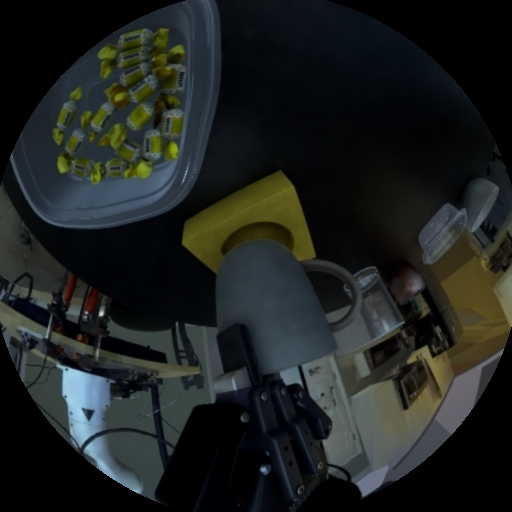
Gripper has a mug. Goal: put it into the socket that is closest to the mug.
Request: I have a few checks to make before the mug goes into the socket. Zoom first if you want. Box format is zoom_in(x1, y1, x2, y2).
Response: zoom_in(140, 160, 390, 410)
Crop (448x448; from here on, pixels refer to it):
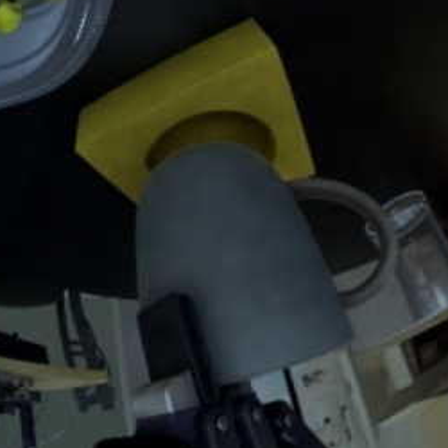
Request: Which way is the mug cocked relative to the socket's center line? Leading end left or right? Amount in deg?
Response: Left, 1°
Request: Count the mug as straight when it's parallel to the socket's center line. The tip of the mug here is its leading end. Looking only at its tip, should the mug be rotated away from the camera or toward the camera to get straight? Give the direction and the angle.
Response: Away from the camera, 3°
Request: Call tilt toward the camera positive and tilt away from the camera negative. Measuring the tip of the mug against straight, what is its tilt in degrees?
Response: +3°
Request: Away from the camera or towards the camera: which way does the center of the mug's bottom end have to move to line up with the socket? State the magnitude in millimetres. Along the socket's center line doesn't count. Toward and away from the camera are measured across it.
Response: Away, 1.7 mm
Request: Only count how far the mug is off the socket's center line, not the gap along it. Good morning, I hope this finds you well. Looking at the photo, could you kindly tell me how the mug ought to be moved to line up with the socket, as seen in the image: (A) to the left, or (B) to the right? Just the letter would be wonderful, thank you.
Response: B
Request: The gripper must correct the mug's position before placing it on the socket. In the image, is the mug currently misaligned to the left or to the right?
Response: To the left
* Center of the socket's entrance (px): (212, 164)
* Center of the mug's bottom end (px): (204, 181)
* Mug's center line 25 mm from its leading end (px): (215, 218)
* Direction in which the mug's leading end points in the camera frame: [-0.22, -0.77, 0.60]
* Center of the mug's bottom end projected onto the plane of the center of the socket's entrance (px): (200, 165)
